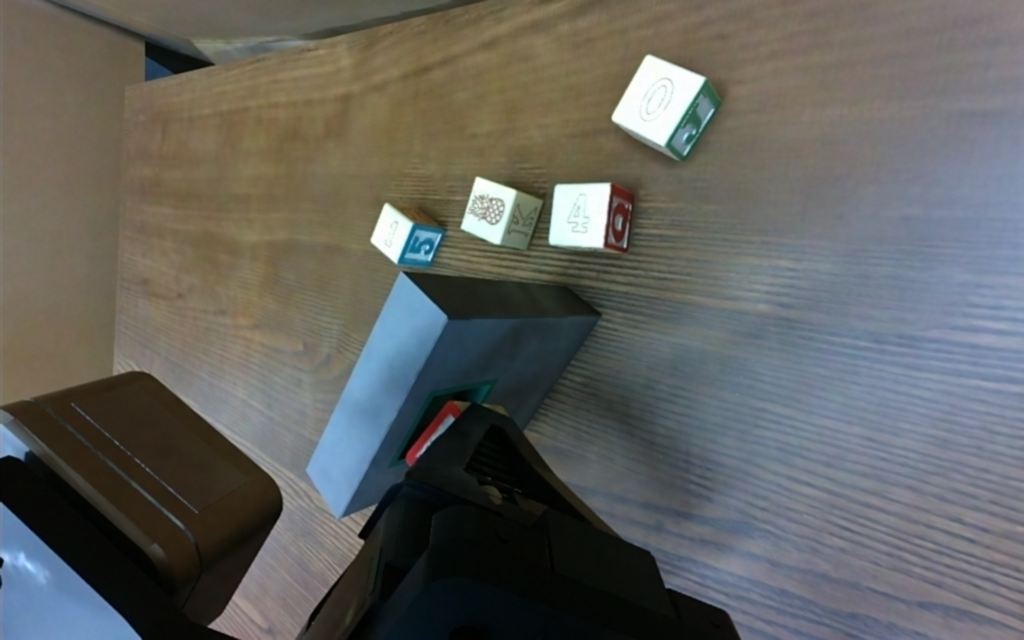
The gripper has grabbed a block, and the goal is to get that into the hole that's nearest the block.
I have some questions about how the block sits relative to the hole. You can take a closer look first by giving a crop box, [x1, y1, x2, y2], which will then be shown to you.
[300, 260, 540, 500]
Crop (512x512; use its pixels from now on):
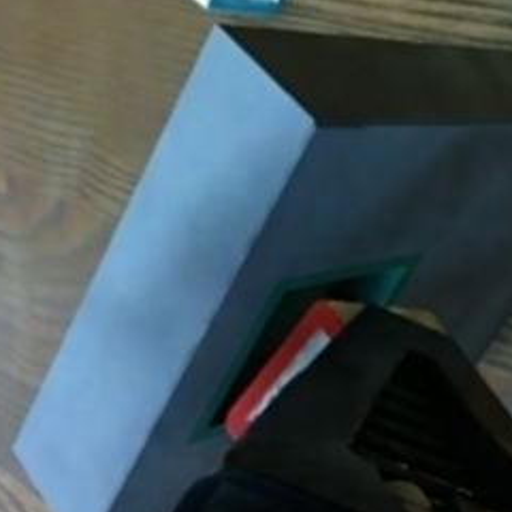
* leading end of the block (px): (329, 360)
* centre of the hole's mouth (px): (311, 344)
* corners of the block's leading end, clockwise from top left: (319, 294), (427, 307), (337, 416), (221, 419)
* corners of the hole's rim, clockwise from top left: (284, 291), (407, 266), (333, 387), (205, 429)
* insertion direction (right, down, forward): [-0.66, -0.60, 0.45]
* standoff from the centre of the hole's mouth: 12 mm
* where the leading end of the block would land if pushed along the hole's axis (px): (289, 314)
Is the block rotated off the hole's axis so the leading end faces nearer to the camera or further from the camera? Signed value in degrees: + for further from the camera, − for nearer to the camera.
6
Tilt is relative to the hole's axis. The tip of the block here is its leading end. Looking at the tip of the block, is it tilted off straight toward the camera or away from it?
Away
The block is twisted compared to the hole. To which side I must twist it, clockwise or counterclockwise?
Counterclockwise
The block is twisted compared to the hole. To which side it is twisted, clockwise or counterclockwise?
Clockwise
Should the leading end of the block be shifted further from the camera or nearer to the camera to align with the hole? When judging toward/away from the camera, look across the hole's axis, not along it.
further
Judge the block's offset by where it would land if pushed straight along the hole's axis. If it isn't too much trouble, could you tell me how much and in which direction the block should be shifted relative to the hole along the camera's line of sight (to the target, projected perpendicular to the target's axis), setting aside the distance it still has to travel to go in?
16 mm away from the camera
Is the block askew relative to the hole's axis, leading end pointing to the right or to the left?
right
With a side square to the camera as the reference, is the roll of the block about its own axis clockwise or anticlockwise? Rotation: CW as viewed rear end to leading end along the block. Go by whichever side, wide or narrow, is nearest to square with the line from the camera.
anticlockwise
